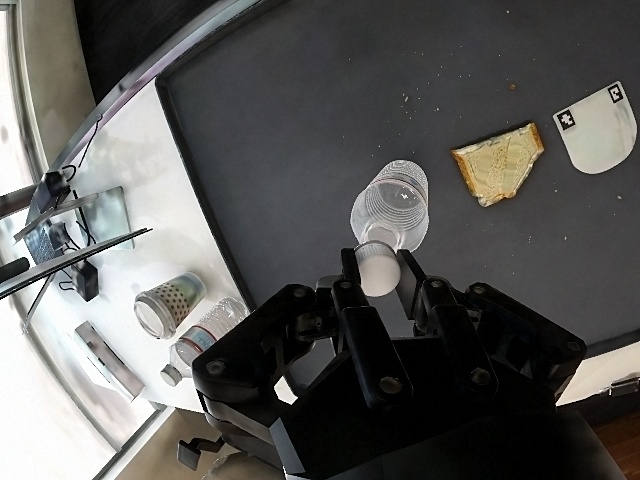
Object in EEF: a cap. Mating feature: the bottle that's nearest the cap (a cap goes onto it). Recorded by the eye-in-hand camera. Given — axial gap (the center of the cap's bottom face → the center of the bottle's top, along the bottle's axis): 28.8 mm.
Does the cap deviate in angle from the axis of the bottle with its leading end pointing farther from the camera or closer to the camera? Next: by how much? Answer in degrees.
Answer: farther, 5 degrees
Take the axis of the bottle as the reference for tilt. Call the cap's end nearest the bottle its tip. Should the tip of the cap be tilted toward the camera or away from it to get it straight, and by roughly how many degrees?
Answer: Toward the camera, 5°
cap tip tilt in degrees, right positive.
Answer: -18
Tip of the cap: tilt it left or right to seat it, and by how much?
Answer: Right by 18°
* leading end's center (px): (372, 262)
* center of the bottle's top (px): (380, 242)
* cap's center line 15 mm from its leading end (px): (377, 275)
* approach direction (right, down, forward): [0.32, -0.36, 0.87]
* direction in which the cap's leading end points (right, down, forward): [0.00, -0.38, 0.92]
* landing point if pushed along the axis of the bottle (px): (380, 243)
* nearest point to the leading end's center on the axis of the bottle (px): (372, 262)
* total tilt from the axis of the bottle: 19 degrees
